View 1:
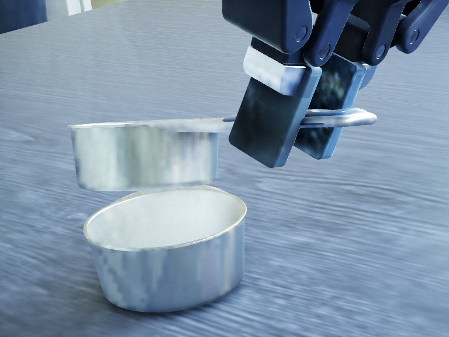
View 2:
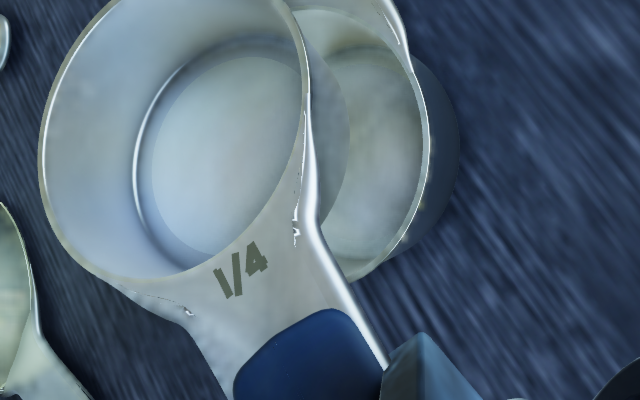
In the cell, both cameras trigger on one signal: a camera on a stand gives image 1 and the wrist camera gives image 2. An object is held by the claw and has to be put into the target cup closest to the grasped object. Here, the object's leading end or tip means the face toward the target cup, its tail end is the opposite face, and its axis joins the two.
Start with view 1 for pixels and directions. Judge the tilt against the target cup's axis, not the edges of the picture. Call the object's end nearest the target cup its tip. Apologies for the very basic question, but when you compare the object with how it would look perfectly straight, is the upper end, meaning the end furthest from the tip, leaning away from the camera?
Yes
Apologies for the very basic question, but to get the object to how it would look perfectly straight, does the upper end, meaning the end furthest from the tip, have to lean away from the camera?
No
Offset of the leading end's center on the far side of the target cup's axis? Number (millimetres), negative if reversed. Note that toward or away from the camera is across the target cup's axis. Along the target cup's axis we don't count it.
-2.1
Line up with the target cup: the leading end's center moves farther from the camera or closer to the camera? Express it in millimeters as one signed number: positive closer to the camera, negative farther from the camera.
-2.1
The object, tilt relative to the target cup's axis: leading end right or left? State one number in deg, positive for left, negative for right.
5.1
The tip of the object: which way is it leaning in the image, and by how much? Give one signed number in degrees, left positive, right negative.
5.1°
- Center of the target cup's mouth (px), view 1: [164, 216]
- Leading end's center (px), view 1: [147, 184]
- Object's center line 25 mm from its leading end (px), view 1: [144, 121]
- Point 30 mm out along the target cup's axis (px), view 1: [155, 145]
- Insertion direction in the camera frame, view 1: [0.11, 0.94, 0.31]
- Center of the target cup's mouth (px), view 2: [295, 149]
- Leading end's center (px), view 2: [234, 154]
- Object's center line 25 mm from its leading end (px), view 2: [158, 117]
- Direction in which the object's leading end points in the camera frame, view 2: [0.43, 0.20, 0.88]
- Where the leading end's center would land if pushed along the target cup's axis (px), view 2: [277, 156]
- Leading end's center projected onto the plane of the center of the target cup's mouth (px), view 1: [152, 220]
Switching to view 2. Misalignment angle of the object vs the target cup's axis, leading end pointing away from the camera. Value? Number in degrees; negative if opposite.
5.7
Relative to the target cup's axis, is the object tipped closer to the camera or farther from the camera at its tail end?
Closer
